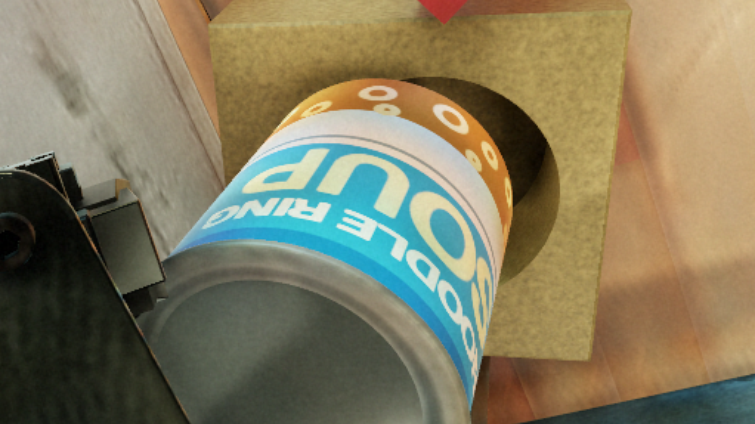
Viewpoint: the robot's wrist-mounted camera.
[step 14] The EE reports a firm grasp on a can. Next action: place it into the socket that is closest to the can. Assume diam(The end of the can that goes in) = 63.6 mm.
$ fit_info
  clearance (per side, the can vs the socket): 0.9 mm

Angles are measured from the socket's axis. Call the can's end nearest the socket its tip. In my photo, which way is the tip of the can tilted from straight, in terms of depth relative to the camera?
Toward the camera
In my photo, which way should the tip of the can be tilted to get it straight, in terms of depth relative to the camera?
Away from the camera
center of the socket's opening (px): (428,197)
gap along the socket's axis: 10.2 mm
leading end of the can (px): (382,198)
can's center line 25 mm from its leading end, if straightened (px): (372,245)
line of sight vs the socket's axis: 25°
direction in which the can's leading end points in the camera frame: [0.35, -0.49, 0.80]
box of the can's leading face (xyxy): [264, 78, 512, 303]
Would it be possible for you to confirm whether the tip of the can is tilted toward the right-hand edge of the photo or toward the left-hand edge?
It is tilted toward the right-hand edge.
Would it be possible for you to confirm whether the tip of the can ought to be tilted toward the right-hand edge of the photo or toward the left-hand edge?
It ought to be tilted toward the left-hand edge.
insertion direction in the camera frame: [0.21, -0.46, 0.86]
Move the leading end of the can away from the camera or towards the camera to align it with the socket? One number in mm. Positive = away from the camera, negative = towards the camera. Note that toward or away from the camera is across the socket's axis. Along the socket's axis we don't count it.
2.8
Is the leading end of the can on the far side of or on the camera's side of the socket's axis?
camera's side
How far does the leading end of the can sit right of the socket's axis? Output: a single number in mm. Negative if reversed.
-11.6
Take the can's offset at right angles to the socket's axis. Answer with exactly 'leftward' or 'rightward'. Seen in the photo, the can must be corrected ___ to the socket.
rightward
